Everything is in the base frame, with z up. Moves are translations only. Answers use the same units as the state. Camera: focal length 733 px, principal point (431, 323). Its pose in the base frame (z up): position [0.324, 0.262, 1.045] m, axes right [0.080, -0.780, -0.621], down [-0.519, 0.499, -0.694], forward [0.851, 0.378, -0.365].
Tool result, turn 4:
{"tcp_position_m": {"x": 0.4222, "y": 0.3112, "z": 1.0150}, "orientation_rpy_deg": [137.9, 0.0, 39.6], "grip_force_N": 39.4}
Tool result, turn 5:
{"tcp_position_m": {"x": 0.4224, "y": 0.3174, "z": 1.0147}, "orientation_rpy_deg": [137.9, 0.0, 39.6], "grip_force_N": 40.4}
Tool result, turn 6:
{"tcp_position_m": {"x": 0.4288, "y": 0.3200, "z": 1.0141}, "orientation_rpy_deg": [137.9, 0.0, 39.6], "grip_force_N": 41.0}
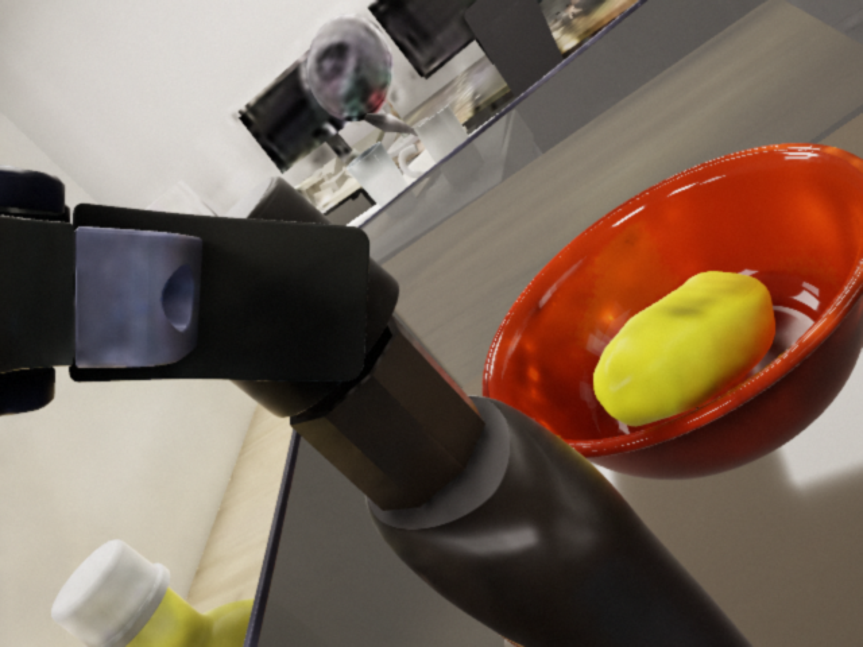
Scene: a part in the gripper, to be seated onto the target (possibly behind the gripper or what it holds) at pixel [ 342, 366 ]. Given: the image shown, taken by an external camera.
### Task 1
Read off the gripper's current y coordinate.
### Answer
0.3200 m

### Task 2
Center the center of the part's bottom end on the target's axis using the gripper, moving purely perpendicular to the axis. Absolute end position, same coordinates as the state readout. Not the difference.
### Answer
{"x": 0.4257, "y": 0.3200, "z": 1.0141}

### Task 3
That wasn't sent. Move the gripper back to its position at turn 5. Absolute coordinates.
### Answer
{"x": 0.4224, "y": 0.3174, "z": 1.0147}
